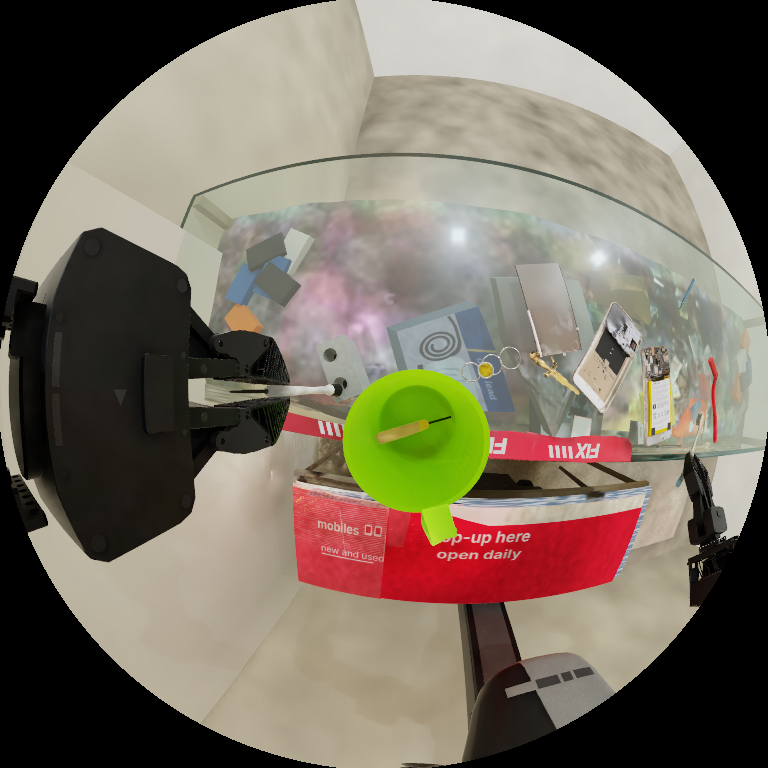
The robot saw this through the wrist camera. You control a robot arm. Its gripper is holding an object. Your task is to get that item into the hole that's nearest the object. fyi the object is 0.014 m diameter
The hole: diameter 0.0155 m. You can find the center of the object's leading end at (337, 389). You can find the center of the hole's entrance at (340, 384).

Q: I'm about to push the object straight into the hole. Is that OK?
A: No. Swing the object's tail end 15° towards the camera, pivoting on its leading end. Shift the object 5.9 mm up in the image and 2.2 mm away from the camera. Then guide it straight in.
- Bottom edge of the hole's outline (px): (340, 391)
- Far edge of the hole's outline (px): (333, 384)
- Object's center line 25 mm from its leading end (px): (322, 390)
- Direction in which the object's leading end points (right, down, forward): [0.39, 0.01, 0.92]
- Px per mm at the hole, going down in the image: 0.9
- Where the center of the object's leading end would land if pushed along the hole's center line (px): (342, 389)
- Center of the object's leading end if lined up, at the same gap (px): (335, 384)
